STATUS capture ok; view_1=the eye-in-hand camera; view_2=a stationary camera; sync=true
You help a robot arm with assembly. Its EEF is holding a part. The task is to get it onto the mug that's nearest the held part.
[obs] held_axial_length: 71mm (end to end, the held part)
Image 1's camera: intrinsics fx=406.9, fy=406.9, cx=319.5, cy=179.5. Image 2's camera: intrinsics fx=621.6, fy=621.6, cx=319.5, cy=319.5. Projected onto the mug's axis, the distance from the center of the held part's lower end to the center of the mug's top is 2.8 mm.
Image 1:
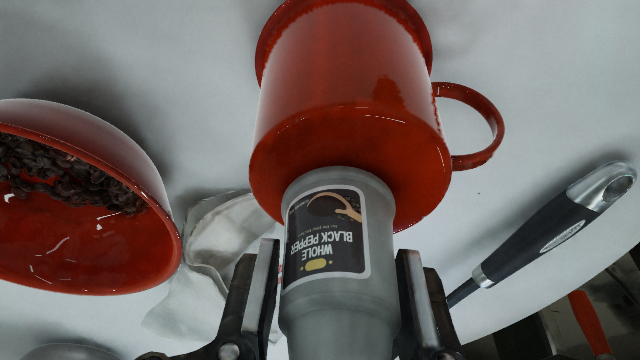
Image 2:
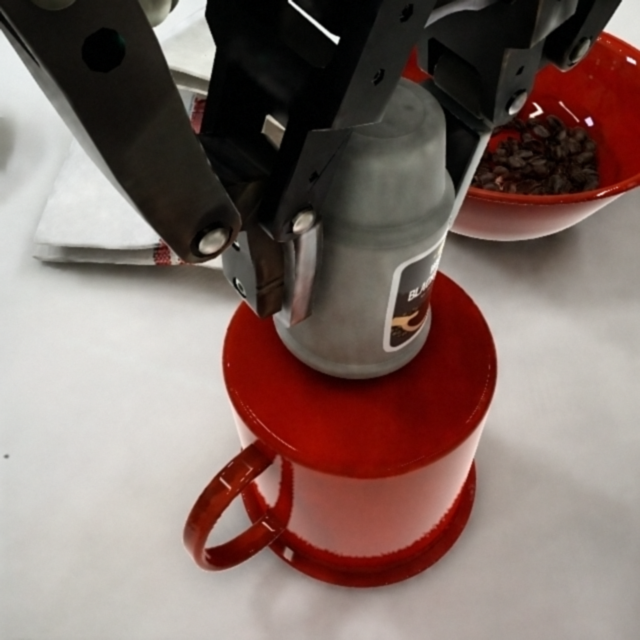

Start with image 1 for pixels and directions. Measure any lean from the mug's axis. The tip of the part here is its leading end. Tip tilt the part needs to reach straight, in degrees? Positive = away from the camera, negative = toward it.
-3.7°

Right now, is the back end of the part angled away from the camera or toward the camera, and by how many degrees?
Toward the camera, 3.7 degrees

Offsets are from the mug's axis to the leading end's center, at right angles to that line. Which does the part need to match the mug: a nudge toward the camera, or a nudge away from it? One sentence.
It needs a nudge toward the camera.

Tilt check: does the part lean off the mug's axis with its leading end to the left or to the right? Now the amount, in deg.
Left, 0.5 degrees

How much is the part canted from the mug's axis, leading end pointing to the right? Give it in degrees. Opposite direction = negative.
-0.5

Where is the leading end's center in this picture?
[337, 206]

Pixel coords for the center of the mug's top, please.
[348, 188]

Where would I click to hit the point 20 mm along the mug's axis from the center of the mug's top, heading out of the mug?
[349, 230]

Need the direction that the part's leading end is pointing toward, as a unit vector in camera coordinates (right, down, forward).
[0.02, -0.69, 0.72]

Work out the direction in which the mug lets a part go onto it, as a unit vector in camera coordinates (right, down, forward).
[0.03, -0.74, 0.67]

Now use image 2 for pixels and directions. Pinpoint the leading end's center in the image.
[350, 313]

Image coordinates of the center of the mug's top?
[360, 342]

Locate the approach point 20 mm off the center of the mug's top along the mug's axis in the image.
[363, 297]

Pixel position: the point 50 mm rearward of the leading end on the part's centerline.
[366, 184]

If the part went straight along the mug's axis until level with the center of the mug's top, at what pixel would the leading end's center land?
[350, 319]

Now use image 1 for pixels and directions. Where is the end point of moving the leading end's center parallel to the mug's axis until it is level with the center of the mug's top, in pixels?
[337, 201]
